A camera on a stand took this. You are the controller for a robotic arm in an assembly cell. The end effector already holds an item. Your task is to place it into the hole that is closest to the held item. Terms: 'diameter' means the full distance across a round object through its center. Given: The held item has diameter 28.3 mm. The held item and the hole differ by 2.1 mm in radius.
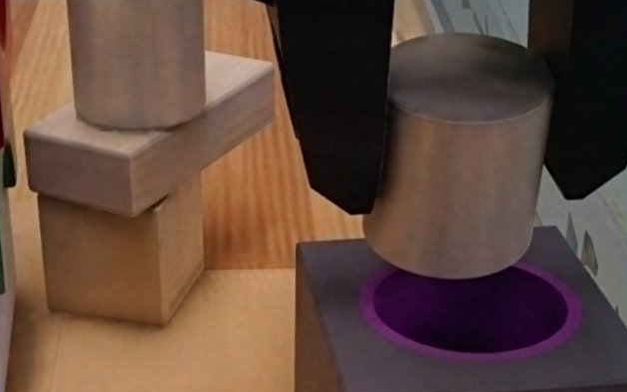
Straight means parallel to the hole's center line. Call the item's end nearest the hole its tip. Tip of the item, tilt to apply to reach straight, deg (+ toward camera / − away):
9°

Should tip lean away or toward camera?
toward

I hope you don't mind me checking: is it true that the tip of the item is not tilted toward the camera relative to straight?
Yes

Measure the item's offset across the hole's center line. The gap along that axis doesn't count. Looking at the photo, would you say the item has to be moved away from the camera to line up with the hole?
No

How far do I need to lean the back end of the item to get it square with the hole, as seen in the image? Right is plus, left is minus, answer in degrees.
-2°

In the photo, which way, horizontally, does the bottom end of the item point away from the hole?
Left

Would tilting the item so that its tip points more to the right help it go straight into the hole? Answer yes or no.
yes

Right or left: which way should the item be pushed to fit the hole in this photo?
It should be pushed to the right.

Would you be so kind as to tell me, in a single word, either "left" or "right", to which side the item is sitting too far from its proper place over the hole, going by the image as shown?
left

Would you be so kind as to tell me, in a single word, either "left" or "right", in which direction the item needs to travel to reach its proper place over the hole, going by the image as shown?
right
